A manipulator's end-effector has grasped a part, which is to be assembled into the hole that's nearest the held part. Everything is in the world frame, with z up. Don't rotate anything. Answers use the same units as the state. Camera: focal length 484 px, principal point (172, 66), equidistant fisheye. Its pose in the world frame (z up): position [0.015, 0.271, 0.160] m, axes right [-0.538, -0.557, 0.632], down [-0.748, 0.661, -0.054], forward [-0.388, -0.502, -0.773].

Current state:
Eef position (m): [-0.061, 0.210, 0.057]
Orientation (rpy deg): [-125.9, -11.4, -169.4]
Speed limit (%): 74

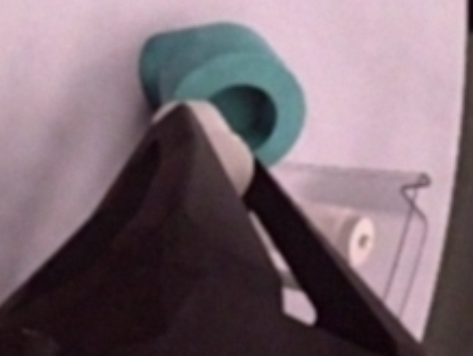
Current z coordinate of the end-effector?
0.057 m
